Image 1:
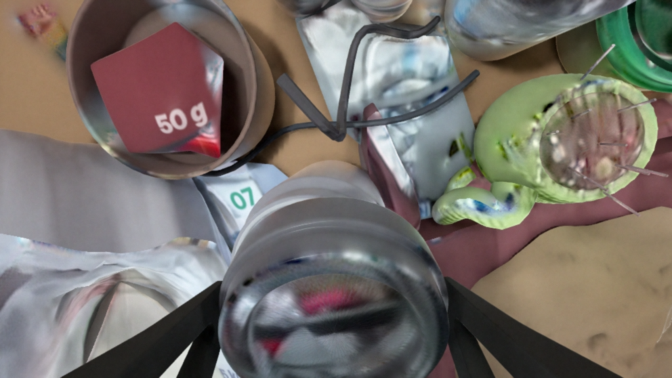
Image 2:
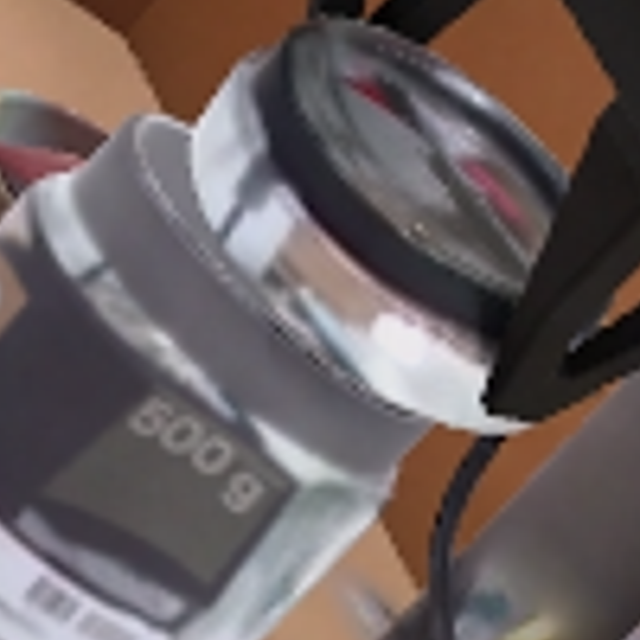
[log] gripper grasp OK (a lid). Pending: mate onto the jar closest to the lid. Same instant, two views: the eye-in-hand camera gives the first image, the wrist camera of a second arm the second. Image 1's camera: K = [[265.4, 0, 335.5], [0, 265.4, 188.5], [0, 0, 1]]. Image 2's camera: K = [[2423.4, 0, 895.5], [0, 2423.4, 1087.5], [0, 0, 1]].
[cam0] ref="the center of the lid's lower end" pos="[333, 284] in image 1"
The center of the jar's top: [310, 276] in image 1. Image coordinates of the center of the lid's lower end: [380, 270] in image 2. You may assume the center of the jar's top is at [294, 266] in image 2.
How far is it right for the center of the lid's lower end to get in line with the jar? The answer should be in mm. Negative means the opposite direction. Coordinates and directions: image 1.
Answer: -11
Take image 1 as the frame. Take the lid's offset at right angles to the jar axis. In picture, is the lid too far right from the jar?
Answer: Yes
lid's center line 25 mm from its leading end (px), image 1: [334, 338]
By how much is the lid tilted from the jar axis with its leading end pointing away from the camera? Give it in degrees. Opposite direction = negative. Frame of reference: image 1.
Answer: -11.2
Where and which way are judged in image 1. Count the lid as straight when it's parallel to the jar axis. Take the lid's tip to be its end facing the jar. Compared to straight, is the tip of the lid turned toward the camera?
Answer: Yes
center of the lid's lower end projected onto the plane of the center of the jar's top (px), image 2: [336, 317]
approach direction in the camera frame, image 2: [-0.73, 0.61, 0.32]
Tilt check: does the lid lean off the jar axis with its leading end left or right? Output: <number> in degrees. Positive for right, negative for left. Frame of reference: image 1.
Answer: -7.8
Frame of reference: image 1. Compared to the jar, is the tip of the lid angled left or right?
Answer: Left.
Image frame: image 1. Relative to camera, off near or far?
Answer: Near
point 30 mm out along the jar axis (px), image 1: [296, 317]
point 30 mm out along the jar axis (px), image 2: [392, 157]
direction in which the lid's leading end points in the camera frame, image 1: [-0.01, -0.41, 0.91]
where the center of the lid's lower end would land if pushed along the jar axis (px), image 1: [336, 268]
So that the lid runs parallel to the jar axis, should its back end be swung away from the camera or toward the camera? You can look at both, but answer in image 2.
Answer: away
